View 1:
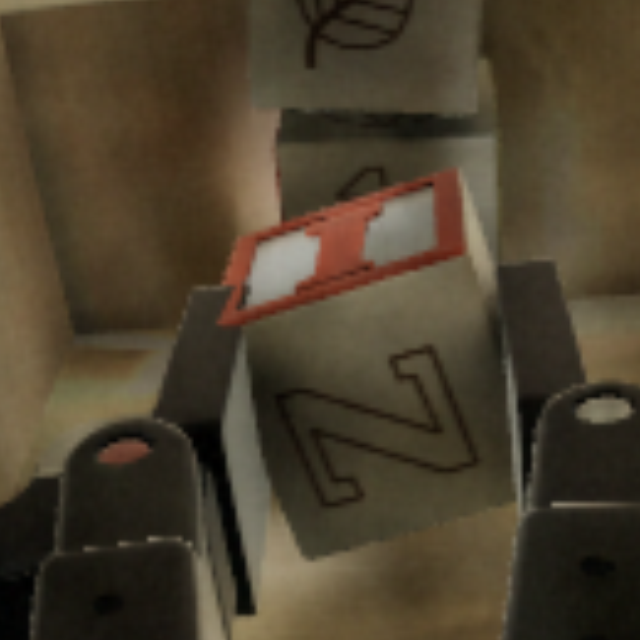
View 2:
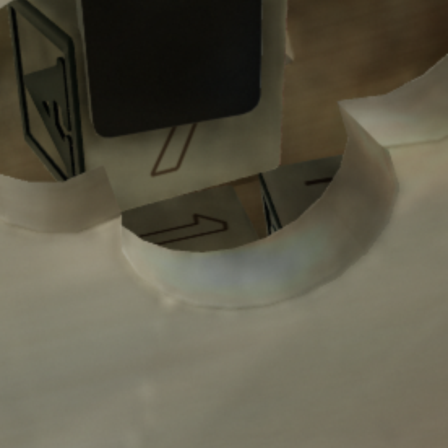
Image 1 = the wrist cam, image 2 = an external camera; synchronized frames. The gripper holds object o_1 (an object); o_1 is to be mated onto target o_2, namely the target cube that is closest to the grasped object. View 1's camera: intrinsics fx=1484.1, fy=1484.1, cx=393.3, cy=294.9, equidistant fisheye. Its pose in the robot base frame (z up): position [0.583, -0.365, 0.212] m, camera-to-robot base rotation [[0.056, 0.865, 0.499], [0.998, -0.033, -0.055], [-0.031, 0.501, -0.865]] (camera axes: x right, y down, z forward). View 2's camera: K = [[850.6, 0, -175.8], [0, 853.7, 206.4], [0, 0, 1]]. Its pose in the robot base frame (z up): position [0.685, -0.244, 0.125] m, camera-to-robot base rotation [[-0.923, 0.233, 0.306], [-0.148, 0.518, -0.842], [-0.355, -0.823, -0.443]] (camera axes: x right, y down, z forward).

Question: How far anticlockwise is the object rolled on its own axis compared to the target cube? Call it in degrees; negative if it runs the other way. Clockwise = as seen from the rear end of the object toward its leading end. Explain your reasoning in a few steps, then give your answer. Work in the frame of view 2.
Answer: Across its leading end, its midline runs from [51, 179] to [230, 129]
Matched to the target cube, that would run from [46, 166] to [241, 141]
So it's rolled about 16° anticlockwise
Answer: 16
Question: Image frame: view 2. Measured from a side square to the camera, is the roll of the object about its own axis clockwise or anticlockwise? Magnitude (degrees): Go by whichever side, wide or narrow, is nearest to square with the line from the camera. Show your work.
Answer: Across its leading end, its midline runs from [51, 179] to [230, 129]
Square to the camera, that would run from [46, 160] to [243, 147]
So it's rolled about 24° anticlockwise
Answer: 24 degrees anticlockwise
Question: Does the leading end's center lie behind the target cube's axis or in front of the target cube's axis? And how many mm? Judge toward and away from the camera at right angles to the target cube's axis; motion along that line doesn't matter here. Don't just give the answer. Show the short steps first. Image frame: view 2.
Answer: View 2: leading end at [141, 154], target cube at [163, 244]
View 1: leading end at [385, 309], target cube at [391, 238]
Let g be the gap along the axis, d the offset away from view 2's camera, and s the offset to the right in view 2
s ≈ -0.3 mm
In view 2 it looks 15.3 mm out along the axis: 0.82 g + 0.58 d = 15.3
In view 1 it looks -0.1 mm across the axis (right is positive): -1.0 d - 0.06 s = -0.1
Solving: g = 18.6 mm, d = 0.1 mm
Answer: 0.1 mm behind
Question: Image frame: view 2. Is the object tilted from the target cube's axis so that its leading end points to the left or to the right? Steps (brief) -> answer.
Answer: Leading end at [141, 154]
10 mm back along its center line: [138, 100]
If it were straight, that would be at [129, 101]
The difference has a component of 9.0 px to the right
At about 6.64 px/mm, that's 9.0 / 6.64 = 1.4 mm
Its rear end leans asin(1.4 / 10) = 8° that way, so its leading end points to the left
Answer: left
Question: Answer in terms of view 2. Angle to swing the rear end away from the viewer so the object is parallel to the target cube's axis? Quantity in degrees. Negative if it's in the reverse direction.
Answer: 1
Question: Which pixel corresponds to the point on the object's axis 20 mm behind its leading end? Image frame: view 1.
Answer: [383, 377]
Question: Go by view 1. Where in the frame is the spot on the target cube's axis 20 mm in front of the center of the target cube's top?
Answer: [386, 313]
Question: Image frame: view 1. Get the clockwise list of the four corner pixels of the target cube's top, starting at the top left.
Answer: [270, 143], [500, 134], [505, 328], [291, 335]
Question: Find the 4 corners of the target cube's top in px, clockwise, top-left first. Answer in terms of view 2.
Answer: [68, 218], [232, 180], [282, 278], [85, 316]
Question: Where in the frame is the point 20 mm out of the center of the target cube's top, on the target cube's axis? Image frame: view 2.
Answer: [141, 147]
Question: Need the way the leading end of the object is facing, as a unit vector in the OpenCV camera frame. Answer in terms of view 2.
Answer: [0.23, 0.83, 0.51]
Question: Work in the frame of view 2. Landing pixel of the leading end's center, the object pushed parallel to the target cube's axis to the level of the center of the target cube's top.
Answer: [161, 244]
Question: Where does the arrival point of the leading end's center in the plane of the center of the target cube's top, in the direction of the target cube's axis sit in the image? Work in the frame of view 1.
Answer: [390, 240]
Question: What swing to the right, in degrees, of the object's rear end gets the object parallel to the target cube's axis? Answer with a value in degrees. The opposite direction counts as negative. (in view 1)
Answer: -1
